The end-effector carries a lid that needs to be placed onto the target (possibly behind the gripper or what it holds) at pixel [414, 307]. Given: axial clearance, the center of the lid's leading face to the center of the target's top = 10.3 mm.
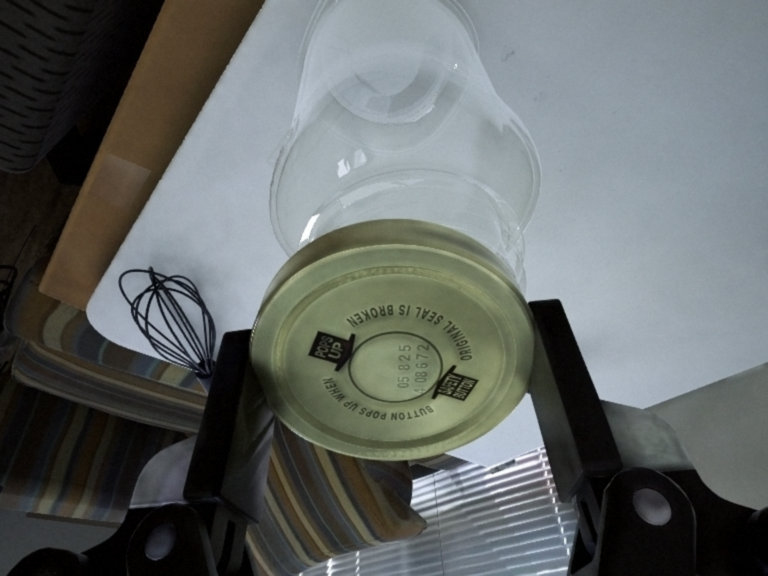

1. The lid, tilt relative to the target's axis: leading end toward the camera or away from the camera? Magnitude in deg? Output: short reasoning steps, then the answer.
If it were straight, the lid would be seen about 55° from end-on
It's seen about 39° from end-on
Its back end leans 55 - 39 = 16° toward the camera, so its leading end points away from the camera
Answer: Away, 16°
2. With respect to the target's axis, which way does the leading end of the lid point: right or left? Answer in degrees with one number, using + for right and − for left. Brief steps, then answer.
Leading end at (392, 341)
10 mm back along its center line: (394, 368)
If it were straight, that would be at (395, 376)
The difference has a component of 0.1 px left
At about 4.32 px/mm, that's 0.1 / 4.32 = 0.0 mm
Its back end leans asin(0.0 / 10) = 0° that way
Answer: 0
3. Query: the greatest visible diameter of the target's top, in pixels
226 px
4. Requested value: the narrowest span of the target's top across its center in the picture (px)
145 px
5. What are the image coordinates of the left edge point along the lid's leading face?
(262, 352)
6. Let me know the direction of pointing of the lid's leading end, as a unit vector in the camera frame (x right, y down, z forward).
[-0.01, -0.53, 0.85]
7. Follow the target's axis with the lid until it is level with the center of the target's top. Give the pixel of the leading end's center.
(390, 309)
